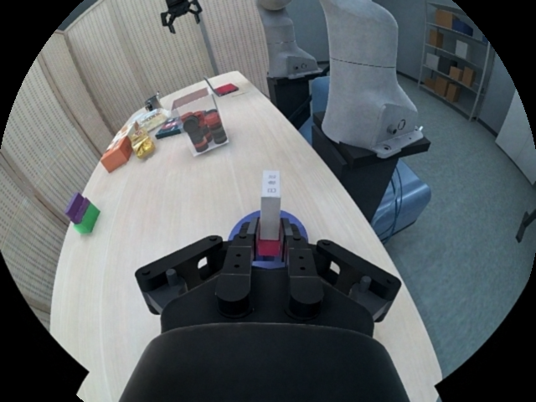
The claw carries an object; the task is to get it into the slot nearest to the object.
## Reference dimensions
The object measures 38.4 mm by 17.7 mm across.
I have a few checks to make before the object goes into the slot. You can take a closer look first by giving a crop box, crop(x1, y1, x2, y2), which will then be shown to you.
crop(210, 160, 330, 280)
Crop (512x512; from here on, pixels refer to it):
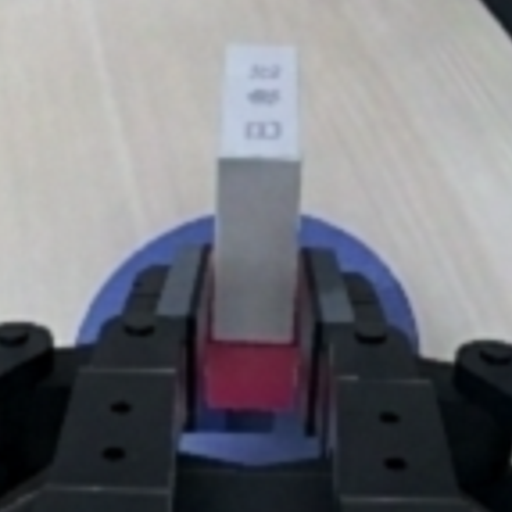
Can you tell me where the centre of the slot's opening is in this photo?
(238, 353)
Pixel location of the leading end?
(252, 337)
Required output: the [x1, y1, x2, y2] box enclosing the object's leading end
[207, 272, 292, 411]
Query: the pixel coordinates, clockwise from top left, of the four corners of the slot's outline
(208, 281), (283, 280), (273, 433), (190, 431)
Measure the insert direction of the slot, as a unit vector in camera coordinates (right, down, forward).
[0.16, 0.61, 0.77]
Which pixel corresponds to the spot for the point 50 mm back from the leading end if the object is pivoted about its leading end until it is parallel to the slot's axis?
(206, 207)
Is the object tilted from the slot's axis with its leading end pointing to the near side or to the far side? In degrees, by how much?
near side, 8 degrees
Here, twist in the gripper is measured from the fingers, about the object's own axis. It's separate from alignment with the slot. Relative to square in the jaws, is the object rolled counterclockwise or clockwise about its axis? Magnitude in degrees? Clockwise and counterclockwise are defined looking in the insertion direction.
0 degrees
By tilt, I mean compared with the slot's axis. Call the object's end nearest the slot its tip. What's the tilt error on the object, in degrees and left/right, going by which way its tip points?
13° left
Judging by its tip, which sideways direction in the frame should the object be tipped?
Right
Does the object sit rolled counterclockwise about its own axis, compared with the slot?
yes
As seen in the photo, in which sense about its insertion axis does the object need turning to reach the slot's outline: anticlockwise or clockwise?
clockwise
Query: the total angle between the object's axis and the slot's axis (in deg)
15 degrees
